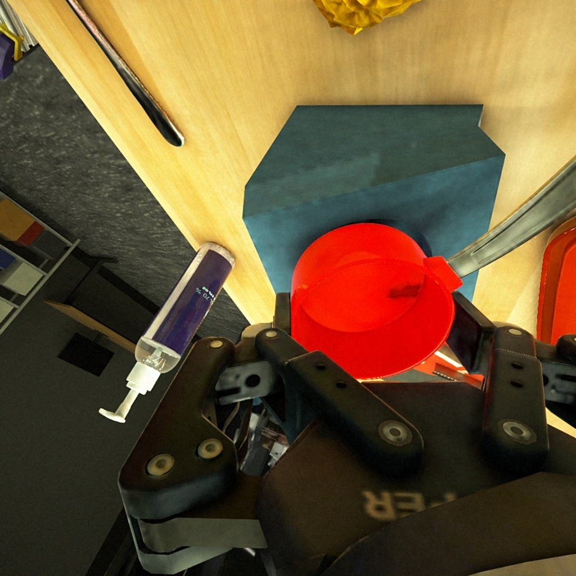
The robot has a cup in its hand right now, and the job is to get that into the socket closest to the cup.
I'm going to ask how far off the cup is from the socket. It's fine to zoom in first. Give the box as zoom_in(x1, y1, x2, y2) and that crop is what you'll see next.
zoom_in(190, 170, 510, 490)
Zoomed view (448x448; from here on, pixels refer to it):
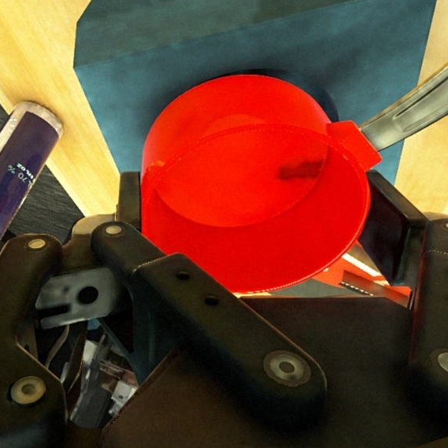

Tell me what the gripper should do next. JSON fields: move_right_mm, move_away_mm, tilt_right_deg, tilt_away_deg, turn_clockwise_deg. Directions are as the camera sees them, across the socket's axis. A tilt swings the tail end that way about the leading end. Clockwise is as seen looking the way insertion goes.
{"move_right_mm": 3.6, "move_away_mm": 4.1, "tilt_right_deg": -1, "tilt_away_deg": 12, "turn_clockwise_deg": 0}

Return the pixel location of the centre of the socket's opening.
(241, 145)

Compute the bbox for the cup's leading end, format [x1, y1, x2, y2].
[143, 73, 330, 225]

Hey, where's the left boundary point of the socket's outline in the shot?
(152, 167)

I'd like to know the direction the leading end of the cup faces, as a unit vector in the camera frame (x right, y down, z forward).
[0.02, -0.59, 0.81]

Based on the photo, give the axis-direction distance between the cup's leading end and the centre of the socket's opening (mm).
9.2 mm

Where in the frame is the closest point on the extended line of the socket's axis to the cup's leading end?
(246, 162)

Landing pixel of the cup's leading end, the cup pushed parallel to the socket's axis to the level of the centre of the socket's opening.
(231, 140)
